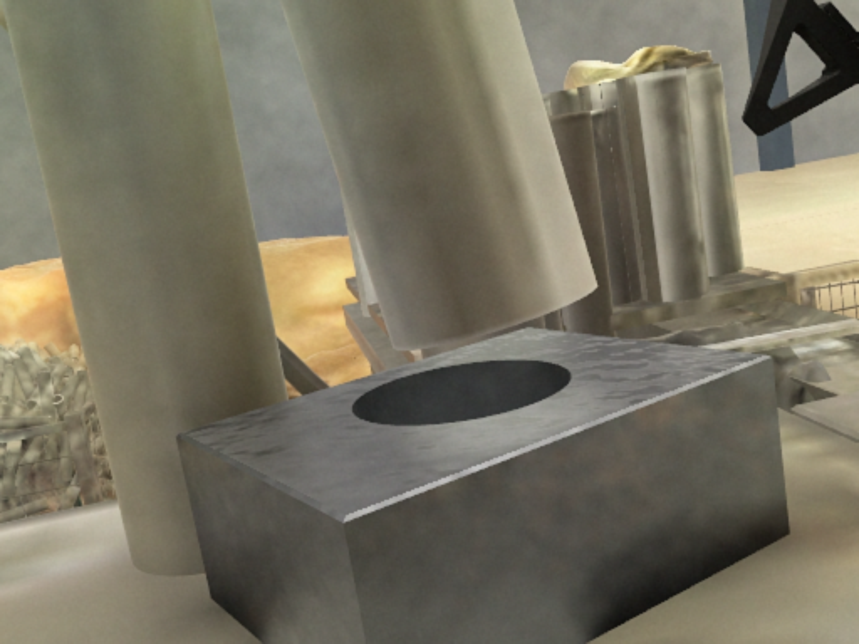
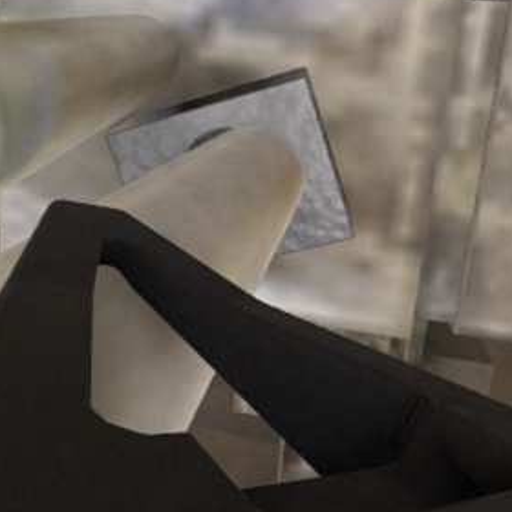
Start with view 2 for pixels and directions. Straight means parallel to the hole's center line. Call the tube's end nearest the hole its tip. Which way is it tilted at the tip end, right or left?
right
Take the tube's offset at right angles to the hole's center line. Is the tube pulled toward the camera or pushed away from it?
pulled
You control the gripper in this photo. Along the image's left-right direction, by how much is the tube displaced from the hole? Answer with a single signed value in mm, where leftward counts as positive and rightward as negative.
-9.0 mm
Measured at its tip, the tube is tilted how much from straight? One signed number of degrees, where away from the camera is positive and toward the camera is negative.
+2°
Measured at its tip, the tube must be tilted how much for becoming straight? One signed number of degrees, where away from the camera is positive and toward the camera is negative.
-2°
